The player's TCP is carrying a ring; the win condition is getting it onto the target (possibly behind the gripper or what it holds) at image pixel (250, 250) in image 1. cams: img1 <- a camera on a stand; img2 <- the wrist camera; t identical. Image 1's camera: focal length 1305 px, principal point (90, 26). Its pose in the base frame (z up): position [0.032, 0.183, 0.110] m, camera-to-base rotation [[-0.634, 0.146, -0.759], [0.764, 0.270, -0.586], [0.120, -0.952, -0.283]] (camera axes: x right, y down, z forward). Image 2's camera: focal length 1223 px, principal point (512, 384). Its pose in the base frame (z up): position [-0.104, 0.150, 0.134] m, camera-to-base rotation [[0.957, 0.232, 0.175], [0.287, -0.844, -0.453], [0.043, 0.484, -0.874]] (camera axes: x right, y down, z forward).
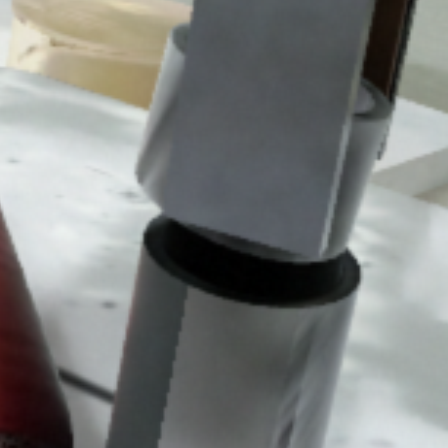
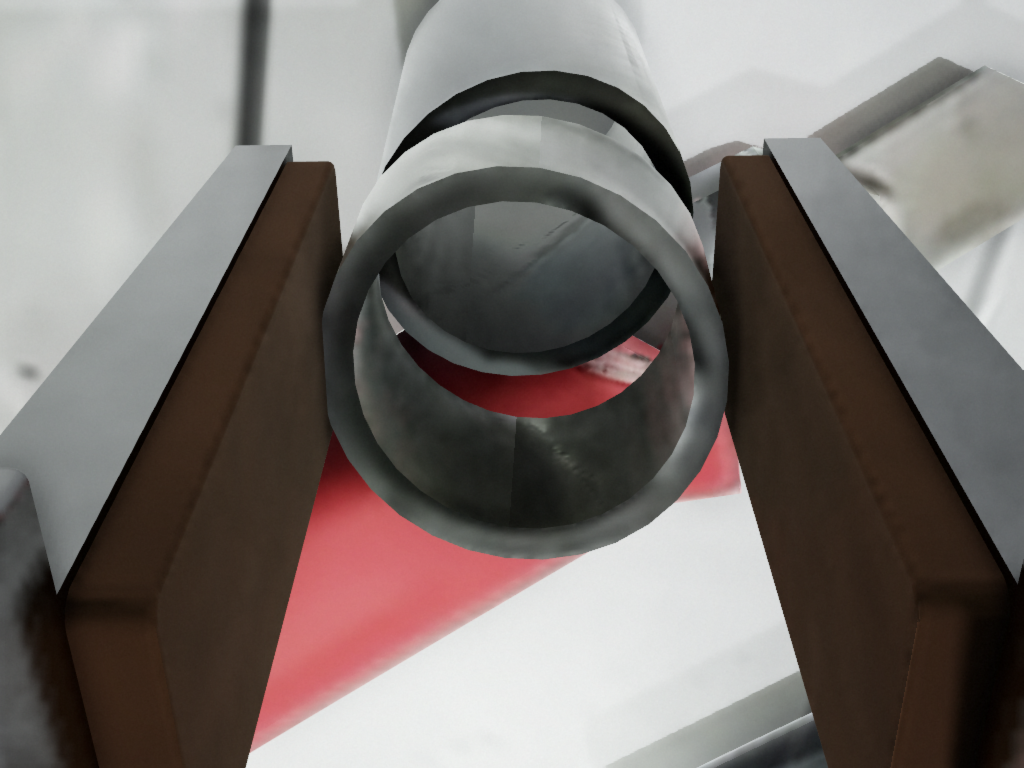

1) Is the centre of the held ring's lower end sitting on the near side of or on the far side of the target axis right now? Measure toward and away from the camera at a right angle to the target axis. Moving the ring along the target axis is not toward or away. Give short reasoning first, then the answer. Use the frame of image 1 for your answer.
Image 1: leading end at (242, 206), target at (250, 250)
Image 2: leading end at (527, 282), target at (531, 235)
Let g be the gap along the axis, d the offset away from image 1's camera, and s the offset to the right in image 1
s ≈ -1.8 mm
In image 1 it looks 4.6 mm out along the axis: 0.91 g + 0.42 d = 4.6
In image 2 it looks -0.8 mm across the axis (right is positive): -1.0 d - 0.07 s = -0.8
Solving: g = 4.6 mm, d = 0.9 mm
Final answer: Far side
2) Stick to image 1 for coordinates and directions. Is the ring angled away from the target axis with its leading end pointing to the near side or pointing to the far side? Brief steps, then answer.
If it were straight, the ring would be seen about 67° from end-on
It's seen about 69° from end-on
Its rear end leans 69 - 67 = 2° to the far side, so its leading end points to the near side
Final answer: Near side
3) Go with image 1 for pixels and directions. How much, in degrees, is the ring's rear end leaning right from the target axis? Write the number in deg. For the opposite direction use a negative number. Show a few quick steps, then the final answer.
Leading end at (242, 206)
10 mm back along its center line: (268, 127)
If it were straight, that would be at (256, 125)
The difference has a component of 12.9 px right
At about 9.06 px/mm, that's 12.9 / 9.06 = 1.4 mm
Its rear end leans asin(1.4 / 10) = 8° that way, so its leading end points left
Final answer: +8
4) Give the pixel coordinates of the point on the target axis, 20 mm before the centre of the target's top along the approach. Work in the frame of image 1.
(279, 86)
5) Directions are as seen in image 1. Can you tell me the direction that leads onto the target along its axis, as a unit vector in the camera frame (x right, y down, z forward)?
[-0.12, 0.95, 0.28]
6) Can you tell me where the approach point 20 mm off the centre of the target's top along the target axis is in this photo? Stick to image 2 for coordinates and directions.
(549, 354)
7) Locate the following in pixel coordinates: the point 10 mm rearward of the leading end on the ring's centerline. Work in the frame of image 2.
(527, 325)
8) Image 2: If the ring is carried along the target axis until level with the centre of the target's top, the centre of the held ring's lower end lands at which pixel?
(524, 258)
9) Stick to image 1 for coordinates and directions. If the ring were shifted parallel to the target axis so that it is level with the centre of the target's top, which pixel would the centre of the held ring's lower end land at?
(236, 243)
